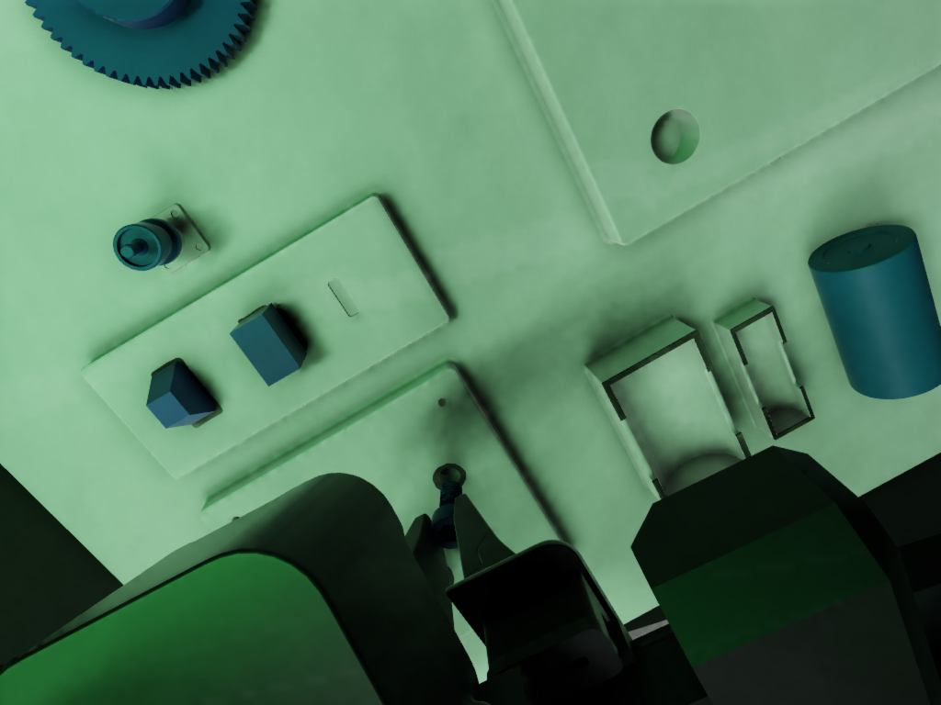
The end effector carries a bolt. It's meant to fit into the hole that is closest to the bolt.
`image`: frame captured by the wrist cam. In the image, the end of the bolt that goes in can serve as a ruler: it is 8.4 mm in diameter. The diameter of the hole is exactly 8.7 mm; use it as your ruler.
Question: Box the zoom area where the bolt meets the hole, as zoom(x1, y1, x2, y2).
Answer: zoom(400, 440, 500, 540)
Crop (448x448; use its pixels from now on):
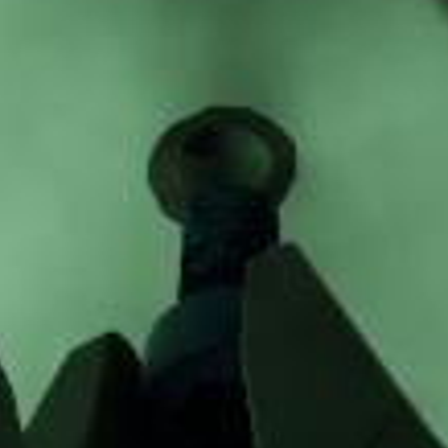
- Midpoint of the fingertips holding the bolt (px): (205,348)
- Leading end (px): (231,223)
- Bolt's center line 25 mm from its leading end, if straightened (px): (263,398)
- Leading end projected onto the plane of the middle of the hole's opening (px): (226,196)
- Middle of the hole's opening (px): (222,171)
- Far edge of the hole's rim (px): (230,214)
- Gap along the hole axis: 4.4 mm
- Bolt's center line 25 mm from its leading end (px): (226,397)

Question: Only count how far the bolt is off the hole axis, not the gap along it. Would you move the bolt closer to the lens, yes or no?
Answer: Yes

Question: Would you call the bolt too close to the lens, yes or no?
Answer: No
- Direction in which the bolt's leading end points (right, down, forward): [-0.02, -0.31, 0.95]

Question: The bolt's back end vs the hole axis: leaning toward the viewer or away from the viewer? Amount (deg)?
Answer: Toward, 1°

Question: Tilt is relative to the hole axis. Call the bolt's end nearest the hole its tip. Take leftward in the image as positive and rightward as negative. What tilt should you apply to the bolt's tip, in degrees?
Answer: 6°

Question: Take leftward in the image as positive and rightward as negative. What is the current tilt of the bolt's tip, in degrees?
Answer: -6°
